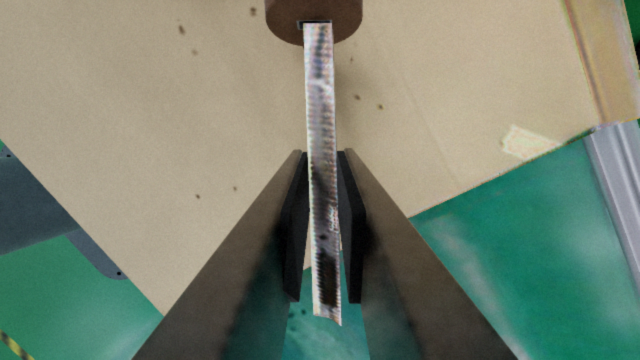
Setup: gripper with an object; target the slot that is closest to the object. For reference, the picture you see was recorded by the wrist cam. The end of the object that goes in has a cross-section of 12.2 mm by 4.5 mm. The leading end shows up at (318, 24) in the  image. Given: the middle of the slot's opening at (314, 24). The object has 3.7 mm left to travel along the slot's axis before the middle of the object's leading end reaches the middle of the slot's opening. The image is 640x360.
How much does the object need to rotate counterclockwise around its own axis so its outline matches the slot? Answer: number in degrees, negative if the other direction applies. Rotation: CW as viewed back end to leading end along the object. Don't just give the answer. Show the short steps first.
Across its leading end, its midline runs from (304, 26) to (332, 22)
Matched to the slot, that would run from (304, 24) to (332, 24)
So it's rolled about 12° counterclockwise
Answer: -12
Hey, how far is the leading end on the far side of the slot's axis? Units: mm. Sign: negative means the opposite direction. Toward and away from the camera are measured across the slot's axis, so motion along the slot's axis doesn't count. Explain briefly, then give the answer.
Leading end at (318, 24), slot at (314, 24)
Gap along the axis ≈ 3.7 mm
Pushed straight in, it lands at (318, 14)
Its miss has a component of 10.2 px towards the camera
Scale that way ≈ 1.41 px/mm
Offset = 10.2 / 1.41 = 7.2 mm
Answer: -7.2
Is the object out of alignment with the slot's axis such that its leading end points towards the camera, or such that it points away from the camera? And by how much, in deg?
Away, 1°
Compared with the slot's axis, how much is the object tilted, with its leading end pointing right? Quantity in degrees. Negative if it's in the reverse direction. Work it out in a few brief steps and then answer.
Leading end at (318, 24)
50 mm back along its center line: (321, 145)
If it were straight, that would be at (322, 145)
The difference has a component of 0.7 px left
At about 2.18 px/mm, that's 0.7 / 2.18 = 0.3 mm
Its back end leans asin(0.3 / 50) = 0° that way
Answer: 0
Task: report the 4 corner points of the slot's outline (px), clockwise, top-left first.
(298, 21), (329, 20), (329, 28), (299, 29)
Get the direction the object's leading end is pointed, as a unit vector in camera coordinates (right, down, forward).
[-0.03, -0.99, -0.16]
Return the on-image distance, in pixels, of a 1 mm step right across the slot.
2.2
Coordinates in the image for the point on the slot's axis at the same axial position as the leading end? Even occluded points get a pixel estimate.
(314, 34)
